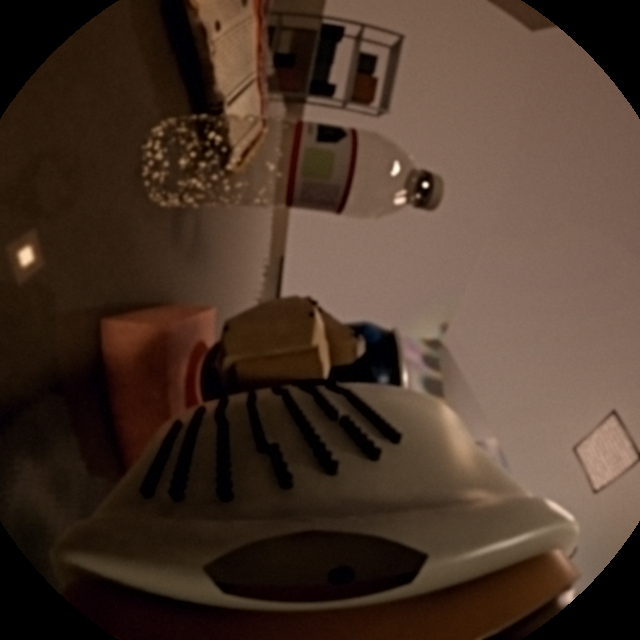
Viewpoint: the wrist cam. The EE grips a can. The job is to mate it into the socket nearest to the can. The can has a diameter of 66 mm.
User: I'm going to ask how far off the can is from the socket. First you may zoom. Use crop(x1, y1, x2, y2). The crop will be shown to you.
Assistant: crop(120, 160, 470, 510)
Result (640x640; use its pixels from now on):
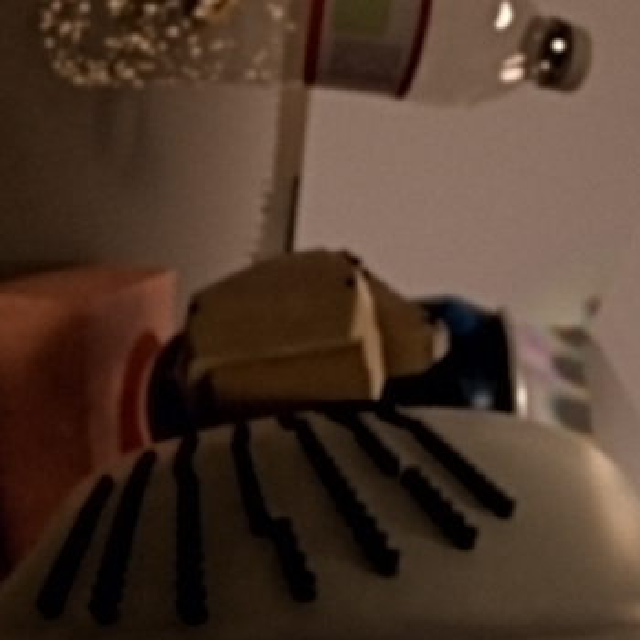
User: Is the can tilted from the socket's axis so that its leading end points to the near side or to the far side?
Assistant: Far side
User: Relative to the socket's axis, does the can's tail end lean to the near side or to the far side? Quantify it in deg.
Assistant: Near side, 24°
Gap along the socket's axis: 18.6 mm
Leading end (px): (182, 409)
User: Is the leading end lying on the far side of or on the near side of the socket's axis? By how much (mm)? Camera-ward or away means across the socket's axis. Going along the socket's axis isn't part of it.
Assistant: Hard to tell from this view: probably between 20.0 mm to the near side and 8.0 mm to the near side. A closer look or another angle would help.
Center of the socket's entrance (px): (145, 410)
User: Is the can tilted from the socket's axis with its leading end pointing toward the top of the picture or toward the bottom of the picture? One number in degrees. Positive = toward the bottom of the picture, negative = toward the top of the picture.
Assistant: 5
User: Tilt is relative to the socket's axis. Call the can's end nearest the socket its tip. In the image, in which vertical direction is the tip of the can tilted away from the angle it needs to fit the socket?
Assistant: Down
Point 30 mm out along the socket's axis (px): (215, 418)
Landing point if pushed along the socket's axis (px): (137, 404)
